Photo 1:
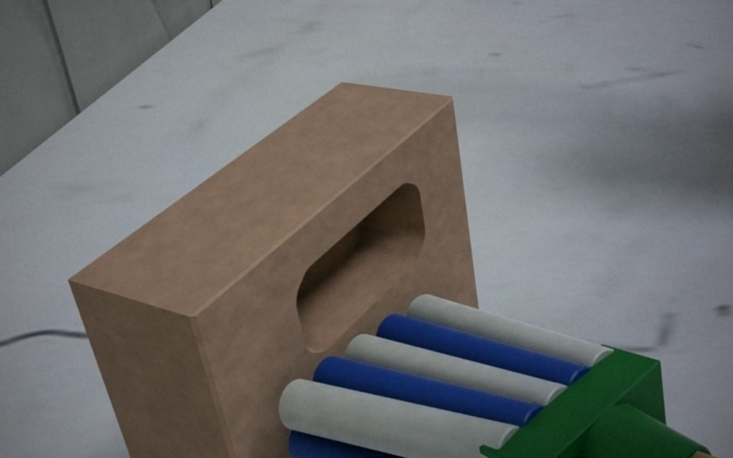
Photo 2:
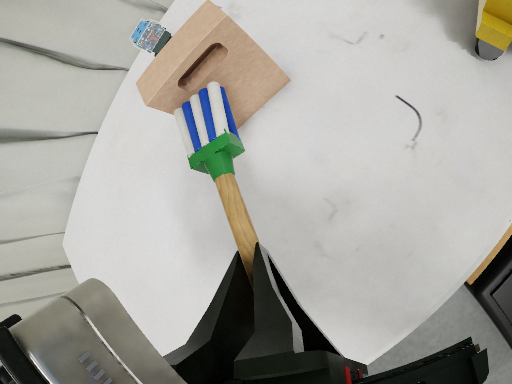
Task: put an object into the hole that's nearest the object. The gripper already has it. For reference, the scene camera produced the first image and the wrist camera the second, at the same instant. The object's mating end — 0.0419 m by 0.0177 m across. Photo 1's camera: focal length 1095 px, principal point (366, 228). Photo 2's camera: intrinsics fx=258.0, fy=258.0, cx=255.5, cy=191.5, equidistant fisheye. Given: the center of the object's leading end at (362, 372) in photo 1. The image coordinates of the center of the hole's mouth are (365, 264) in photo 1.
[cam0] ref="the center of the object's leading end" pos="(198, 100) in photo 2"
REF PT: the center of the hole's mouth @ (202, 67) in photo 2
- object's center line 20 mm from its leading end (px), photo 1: (444, 402)
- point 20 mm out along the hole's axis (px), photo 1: (452, 285)
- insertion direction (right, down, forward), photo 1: [-0.82, -0.18, 0.54]
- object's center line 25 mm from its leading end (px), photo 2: (206, 125)
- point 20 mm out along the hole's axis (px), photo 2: (214, 83)
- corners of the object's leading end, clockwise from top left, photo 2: (171, 112), (214, 78), (226, 88), (184, 119)
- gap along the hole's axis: 11.2 mm
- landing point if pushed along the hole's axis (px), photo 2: (192, 91)
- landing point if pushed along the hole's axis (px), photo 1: (314, 358)
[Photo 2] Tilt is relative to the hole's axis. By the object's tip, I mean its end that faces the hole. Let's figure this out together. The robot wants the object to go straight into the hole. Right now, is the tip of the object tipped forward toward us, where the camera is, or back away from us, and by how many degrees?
Back away from us, 2.7 degrees.
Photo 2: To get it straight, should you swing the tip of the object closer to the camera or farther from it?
closer
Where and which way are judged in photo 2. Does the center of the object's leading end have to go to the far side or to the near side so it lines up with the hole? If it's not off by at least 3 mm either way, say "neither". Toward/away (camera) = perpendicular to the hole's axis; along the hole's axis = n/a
near side
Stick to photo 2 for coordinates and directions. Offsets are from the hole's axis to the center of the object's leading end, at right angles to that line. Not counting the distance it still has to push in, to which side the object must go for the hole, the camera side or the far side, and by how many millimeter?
To the camera side, 14.8 mm.
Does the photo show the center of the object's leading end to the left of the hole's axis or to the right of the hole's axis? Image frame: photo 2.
left
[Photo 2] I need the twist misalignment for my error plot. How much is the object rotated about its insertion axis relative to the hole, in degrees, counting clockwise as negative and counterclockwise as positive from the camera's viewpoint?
-4.0°
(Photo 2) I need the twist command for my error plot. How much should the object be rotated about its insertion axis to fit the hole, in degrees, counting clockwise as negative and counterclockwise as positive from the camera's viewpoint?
4.0°
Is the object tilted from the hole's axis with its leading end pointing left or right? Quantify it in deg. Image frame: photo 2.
right, 10.8°
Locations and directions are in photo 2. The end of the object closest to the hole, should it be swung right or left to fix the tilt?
It should be swung left.
